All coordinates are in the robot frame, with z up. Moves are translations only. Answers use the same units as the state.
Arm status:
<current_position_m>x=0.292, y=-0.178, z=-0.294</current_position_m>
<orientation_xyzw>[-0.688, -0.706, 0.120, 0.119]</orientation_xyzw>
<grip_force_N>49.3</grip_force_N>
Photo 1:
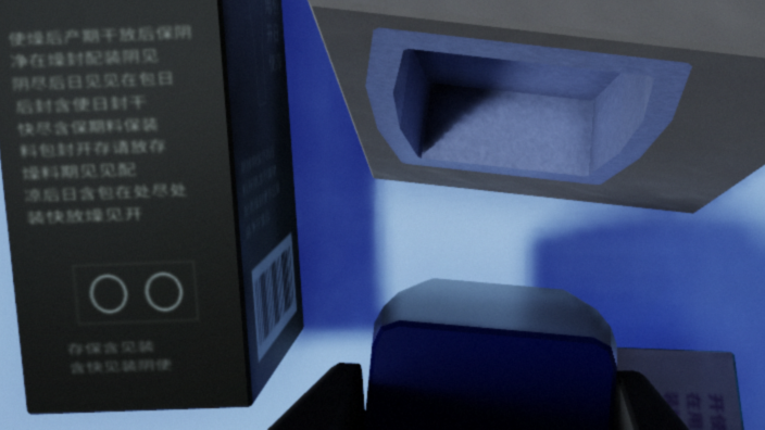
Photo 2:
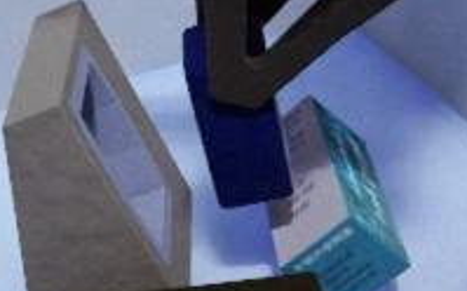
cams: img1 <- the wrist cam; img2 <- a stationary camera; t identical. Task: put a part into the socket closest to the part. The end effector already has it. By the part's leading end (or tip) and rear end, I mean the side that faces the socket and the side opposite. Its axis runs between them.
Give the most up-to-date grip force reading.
49.3 N

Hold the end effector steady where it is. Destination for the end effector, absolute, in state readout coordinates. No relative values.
x=0.292, y=-0.178, z=-0.294
